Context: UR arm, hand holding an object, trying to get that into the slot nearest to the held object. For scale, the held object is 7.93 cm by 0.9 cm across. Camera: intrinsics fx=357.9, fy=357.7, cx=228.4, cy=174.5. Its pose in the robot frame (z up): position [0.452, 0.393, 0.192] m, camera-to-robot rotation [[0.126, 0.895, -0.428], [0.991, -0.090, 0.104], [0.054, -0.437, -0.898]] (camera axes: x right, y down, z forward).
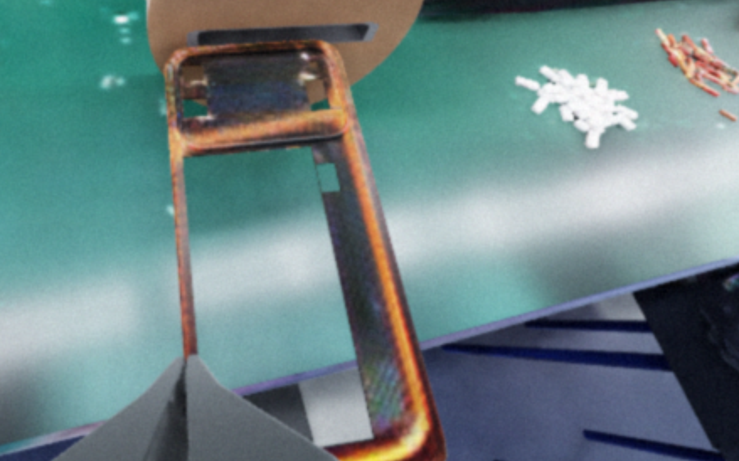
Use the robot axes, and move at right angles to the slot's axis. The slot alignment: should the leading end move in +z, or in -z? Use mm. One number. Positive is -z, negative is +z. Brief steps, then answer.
Move right ≈ 16.1 mm, along [0.00, 0.95, 0.32]
Move away from the camera ≈ 3.4 mm, along [0.00, 0.32, -0.95]
z: 16.1 × 0.32 + 3.4 × -0.95 = 1.9 mm
Final answer: -1.9

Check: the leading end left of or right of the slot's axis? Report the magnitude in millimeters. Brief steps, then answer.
Leading end at (250, 48), slot at (284, 36)
Gap along the axis ≈ 4.4 mm
Pushed straight in, it lands at (249, 41)
Its miss has a component of 35.4 px left
Scale that way ≈ 2.2 px/mm
Offset = 35.4 / 2.2 = 16.1 mm
Final answer: 16.1 mm left

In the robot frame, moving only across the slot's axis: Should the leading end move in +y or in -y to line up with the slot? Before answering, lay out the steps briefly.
Move right ≈ 16.1 mm, along [0.00, 0.95, 0.32]
Move away from the camera ≈ 3.4 mm, along [0.00, 0.32, -0.95]
y: 16.1 × 0.95 + 3.4 × 0.32 = 16.4 mm
Final answer: +y

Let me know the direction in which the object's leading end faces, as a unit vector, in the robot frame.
[-1.00, 0.00, 0.10]

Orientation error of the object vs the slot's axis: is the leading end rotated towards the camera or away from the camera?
towards

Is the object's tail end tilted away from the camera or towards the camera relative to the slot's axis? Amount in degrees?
5° away

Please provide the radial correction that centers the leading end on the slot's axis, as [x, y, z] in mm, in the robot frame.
[0.0, 16.4, 1.9]

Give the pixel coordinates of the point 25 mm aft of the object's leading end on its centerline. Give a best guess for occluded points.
(258, 94)

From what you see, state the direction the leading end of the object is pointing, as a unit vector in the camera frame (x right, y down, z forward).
[-0.12, -0.93, 0.34]

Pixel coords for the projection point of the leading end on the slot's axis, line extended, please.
(286, 43)

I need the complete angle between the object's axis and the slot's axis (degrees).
6
